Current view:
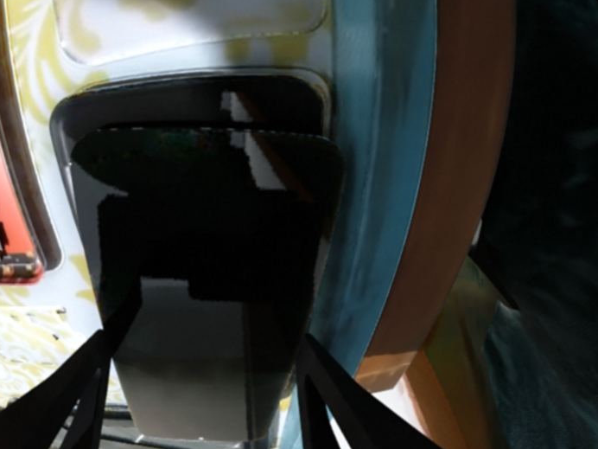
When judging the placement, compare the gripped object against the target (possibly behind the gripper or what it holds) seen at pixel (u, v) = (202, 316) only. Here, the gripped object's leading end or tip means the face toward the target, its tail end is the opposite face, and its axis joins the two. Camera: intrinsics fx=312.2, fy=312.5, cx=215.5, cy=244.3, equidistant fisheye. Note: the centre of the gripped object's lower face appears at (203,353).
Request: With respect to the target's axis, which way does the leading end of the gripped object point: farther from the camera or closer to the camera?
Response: Farther

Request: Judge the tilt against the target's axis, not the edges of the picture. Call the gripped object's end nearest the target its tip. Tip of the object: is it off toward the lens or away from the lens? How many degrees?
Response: Away from the lens, 4°

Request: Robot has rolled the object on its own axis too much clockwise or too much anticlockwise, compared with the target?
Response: clockwise

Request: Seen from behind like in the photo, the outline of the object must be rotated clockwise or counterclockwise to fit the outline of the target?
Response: counterclockwise

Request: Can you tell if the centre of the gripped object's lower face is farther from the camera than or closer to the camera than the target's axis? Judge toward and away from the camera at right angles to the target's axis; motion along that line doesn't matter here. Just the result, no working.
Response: Farther

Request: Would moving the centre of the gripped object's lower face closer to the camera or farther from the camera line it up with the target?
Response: Closer

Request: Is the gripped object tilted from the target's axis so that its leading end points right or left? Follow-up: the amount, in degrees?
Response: 2° right

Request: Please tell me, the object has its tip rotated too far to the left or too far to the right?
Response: Too far to the right.

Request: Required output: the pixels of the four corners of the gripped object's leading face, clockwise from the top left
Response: (68,131), (349,139), (265,438), (139,433)

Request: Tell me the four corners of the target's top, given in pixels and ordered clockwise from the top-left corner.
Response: (40,102), (328,76), (281,405), (150,410)

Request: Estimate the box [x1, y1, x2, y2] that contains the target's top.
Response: [40, 76, 328, 410]

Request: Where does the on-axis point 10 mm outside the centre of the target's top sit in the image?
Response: (202,337)

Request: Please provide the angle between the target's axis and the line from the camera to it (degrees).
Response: 48

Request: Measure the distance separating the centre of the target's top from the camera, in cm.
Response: 11.9 cm

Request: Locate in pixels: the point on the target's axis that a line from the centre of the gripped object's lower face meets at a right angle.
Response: (202,334)

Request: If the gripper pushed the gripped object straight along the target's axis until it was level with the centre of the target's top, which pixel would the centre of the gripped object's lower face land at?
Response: (203,336)
